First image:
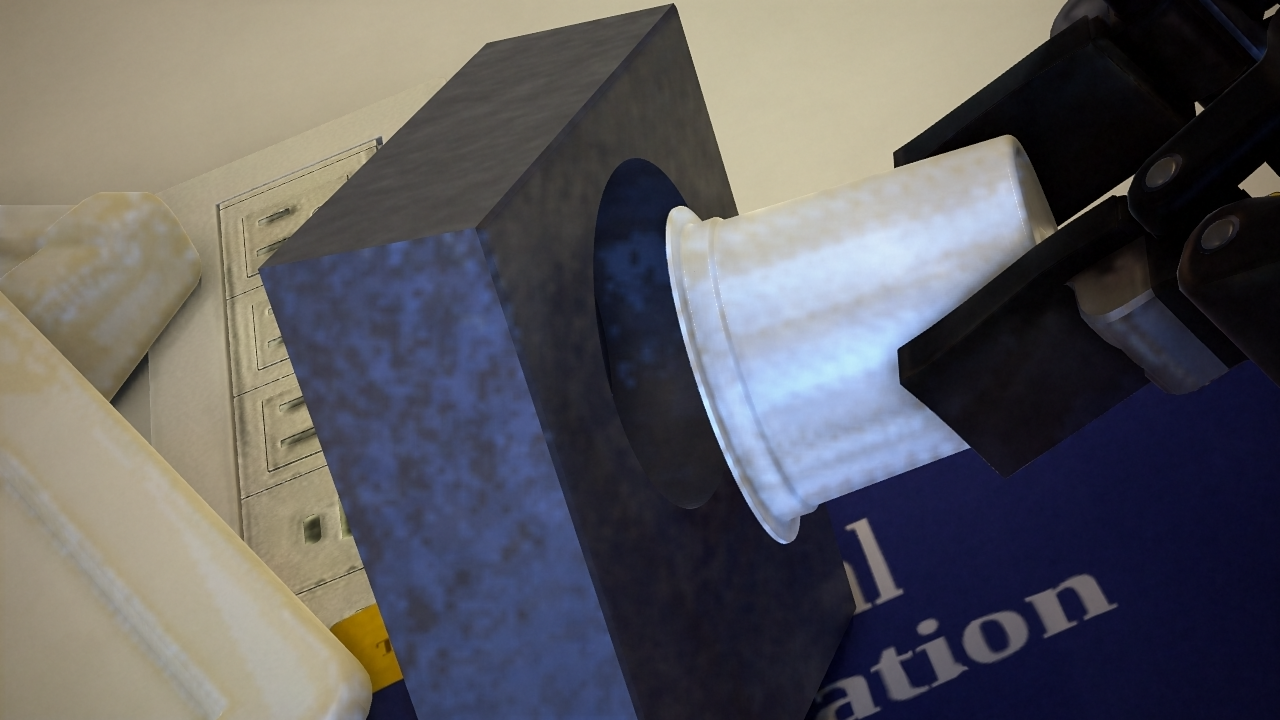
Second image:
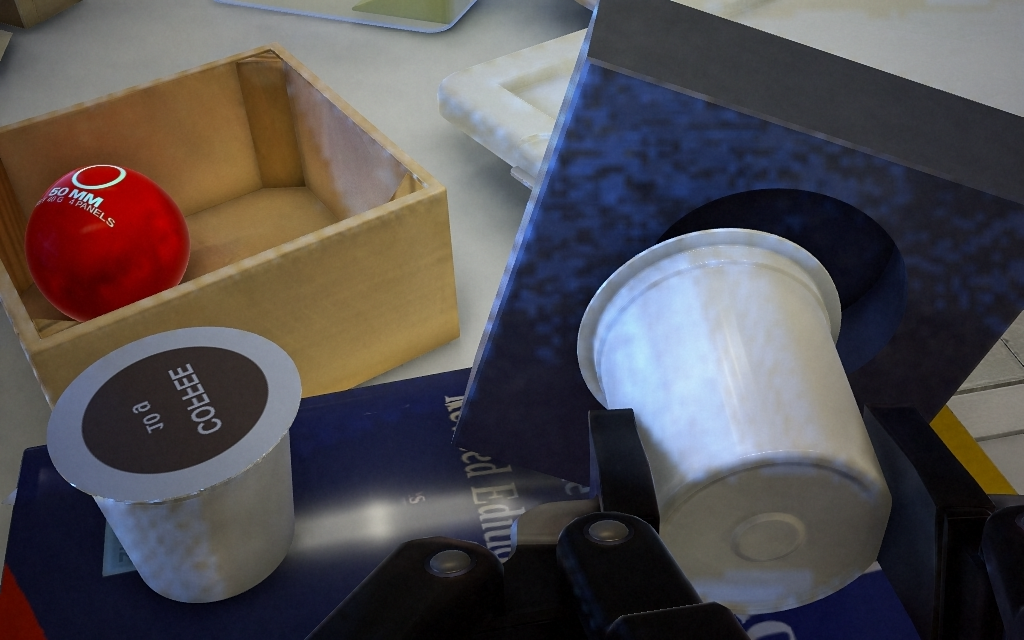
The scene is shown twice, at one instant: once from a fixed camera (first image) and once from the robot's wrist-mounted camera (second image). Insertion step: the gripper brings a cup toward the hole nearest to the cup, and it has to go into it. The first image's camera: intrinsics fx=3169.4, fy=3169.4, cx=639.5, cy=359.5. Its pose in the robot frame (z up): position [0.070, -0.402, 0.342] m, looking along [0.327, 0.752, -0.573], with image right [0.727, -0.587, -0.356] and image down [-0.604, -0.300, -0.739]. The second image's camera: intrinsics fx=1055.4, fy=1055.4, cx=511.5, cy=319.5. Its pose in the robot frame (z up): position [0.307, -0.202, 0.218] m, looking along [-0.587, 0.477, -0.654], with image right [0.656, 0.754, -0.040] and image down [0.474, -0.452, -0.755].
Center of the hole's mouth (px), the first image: [666, 332]
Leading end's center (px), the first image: [731, 375]
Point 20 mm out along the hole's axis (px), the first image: [799, 310]
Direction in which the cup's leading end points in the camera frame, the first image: [-0.92, 0.31, 0.23]
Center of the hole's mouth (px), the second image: [769, 299]
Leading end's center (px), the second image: [707, 338]
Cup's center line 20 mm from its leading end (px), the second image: [730, 415]
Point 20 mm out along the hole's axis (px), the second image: [771, 372]
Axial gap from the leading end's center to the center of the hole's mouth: 12 mm
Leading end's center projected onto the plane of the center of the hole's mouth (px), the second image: [709, 297]
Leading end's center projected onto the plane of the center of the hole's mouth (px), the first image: [653, 388]
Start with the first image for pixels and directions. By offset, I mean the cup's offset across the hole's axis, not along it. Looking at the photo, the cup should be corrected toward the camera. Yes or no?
No
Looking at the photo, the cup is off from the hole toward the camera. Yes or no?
Yes
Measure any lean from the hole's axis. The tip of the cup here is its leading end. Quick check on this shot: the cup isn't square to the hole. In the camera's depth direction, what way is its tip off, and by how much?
Toward the camera, 8.4°
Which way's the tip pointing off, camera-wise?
Toward the camera.
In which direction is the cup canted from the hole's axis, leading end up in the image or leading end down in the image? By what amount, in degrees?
Down, 8.5 degrees
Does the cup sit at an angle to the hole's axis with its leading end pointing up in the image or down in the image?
Down
